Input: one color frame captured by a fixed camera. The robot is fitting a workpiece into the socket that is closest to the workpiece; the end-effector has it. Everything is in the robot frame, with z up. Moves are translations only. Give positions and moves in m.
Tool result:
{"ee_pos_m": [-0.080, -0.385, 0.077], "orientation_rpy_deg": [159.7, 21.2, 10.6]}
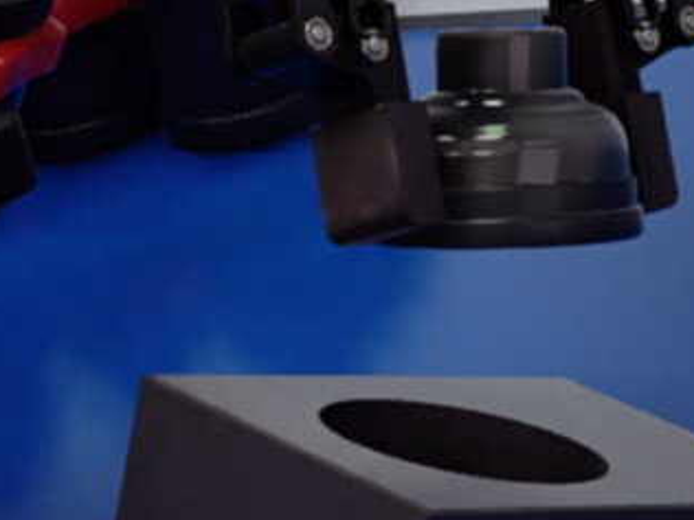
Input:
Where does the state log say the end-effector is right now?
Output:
[-0.080, -0.385, 0.077]
